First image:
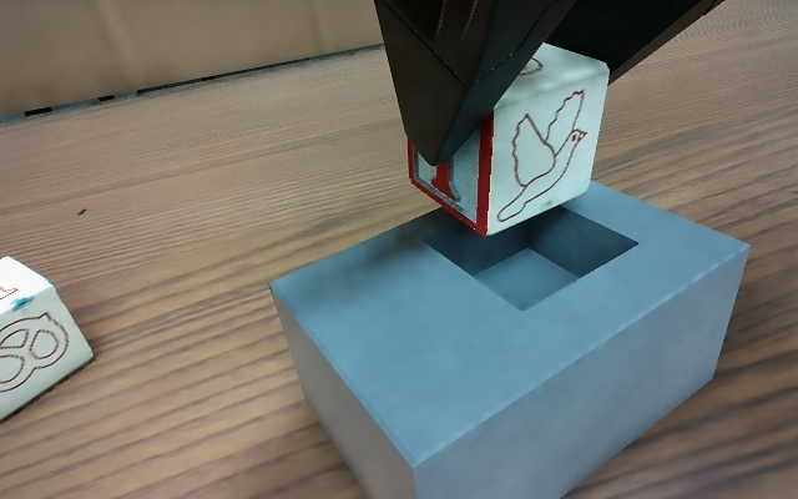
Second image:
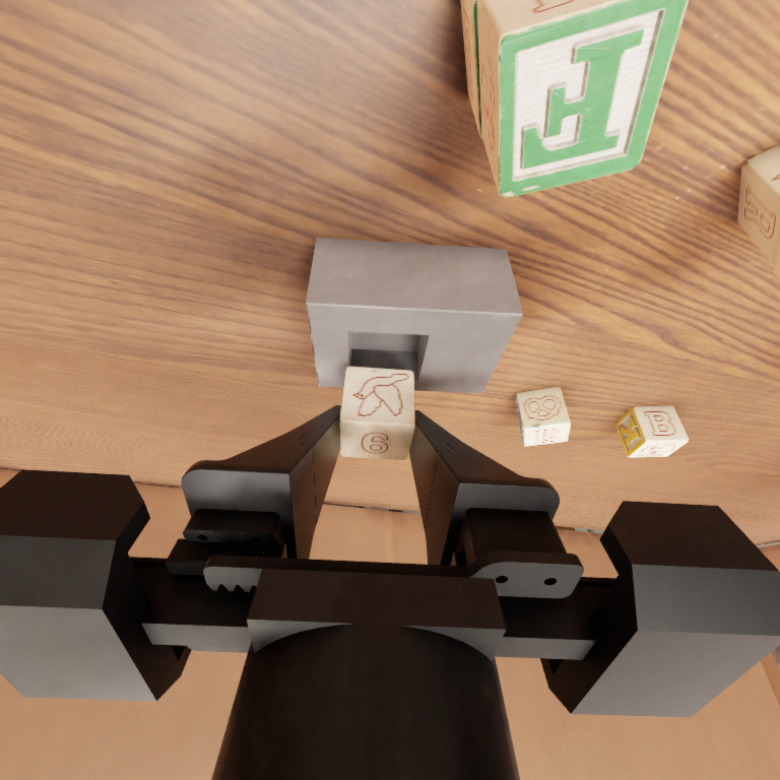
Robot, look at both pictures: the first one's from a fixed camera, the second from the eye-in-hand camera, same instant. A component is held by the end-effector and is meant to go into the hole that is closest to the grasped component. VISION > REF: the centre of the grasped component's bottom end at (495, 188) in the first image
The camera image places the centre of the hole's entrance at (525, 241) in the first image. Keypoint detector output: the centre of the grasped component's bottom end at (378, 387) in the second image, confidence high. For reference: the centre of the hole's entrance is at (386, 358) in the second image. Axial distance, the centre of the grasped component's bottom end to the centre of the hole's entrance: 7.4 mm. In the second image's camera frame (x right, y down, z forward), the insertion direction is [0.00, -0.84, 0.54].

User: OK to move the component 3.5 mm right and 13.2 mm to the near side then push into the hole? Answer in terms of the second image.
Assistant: Not yet. Swing the component's tail end 5 degrees to the far side, pivoting on its leading end. Then make that move, and guide it straight in.
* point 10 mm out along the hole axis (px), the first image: (526, 202)
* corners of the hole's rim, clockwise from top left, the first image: (421, 240), (528, 190), (640, 243), (521, 311)
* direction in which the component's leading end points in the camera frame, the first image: [0.05, 0.80, 0.60]
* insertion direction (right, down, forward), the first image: [0.12, 0.82, 0.55]
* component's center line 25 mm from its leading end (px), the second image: (376, 433)
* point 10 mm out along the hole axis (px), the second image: (386, 376)
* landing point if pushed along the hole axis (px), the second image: (378, 374)
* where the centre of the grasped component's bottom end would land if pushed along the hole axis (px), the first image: (496, 215)
